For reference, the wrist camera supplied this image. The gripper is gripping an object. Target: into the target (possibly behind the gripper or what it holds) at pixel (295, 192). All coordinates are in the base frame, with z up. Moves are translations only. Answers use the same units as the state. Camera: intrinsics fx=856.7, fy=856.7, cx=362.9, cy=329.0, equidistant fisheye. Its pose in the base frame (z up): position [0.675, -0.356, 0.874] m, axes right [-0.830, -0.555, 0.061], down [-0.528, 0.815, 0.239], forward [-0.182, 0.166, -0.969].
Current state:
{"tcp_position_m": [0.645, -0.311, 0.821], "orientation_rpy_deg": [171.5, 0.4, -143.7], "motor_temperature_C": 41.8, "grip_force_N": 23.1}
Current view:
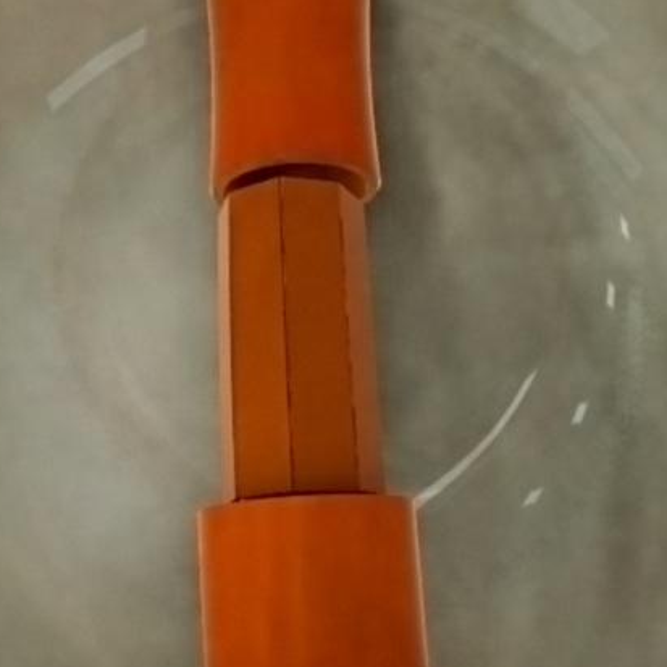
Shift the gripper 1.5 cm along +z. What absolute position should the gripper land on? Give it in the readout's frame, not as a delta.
[0.645, -0.311, 0.836]
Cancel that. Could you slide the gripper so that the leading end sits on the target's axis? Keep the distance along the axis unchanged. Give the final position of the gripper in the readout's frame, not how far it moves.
[0.642, -0.308, 0.813]
